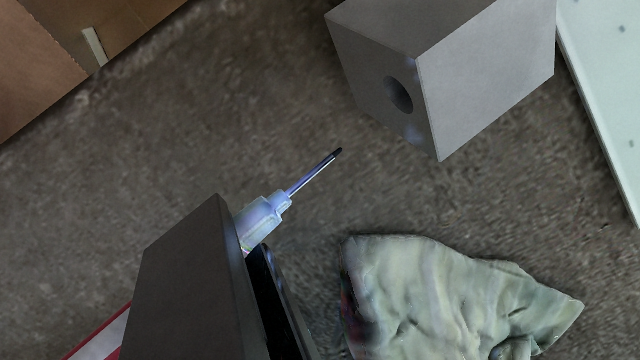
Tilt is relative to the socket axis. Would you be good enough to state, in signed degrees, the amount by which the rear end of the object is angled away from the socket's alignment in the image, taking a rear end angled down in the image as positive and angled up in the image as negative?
+4°

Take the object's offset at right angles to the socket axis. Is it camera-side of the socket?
Yes.

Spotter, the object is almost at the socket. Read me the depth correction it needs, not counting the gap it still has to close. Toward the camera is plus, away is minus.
-2.1 mm

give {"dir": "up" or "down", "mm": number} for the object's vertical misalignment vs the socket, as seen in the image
{"dir": "down", "mm": 2.6}

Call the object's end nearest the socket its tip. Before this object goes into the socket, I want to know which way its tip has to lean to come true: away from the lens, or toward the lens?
Away from the lens

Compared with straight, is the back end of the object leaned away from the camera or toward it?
Away from the camera
